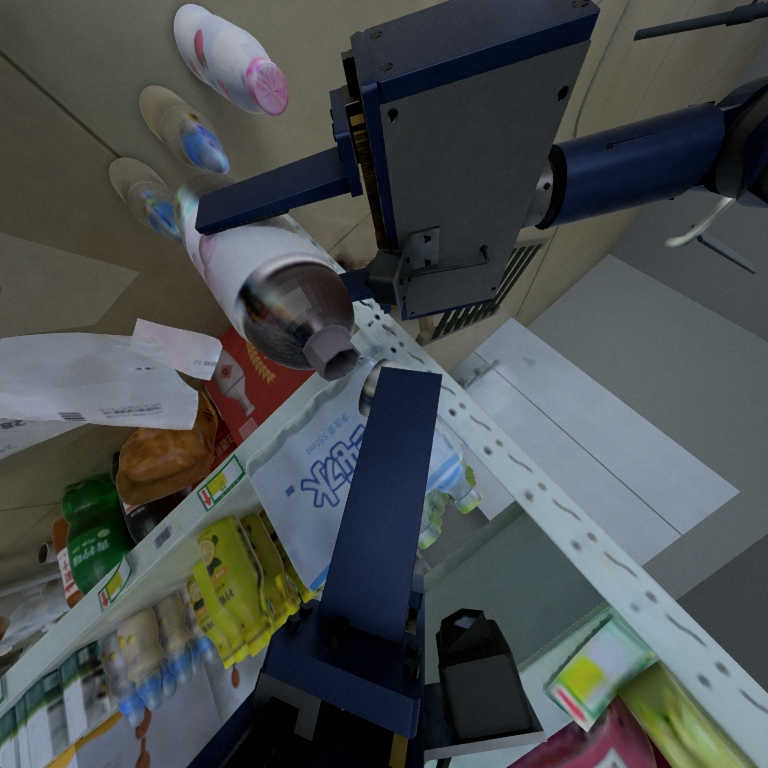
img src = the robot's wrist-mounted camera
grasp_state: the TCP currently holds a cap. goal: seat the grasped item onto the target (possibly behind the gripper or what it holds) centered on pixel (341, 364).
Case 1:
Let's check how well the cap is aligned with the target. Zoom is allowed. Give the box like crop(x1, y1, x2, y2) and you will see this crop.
crop(300, 310, 430, 440)
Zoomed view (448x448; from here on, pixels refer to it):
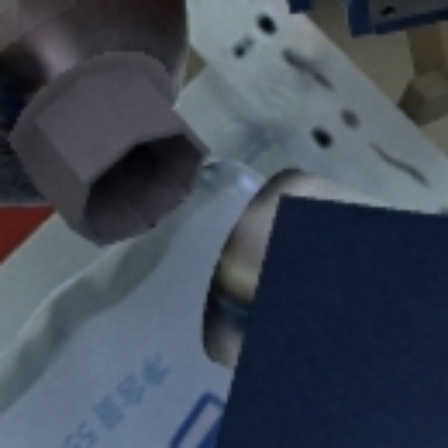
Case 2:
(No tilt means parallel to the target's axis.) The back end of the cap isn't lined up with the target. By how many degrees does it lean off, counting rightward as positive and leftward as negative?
+24°
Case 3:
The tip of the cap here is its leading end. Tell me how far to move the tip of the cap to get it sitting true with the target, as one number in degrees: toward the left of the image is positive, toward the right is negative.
-24°
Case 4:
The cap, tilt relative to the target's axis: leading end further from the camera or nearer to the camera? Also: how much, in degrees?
1° further
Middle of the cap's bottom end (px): [260, 266]
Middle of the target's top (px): [143, 188]
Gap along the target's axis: 24 mm
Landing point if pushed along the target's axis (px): [170, 161]
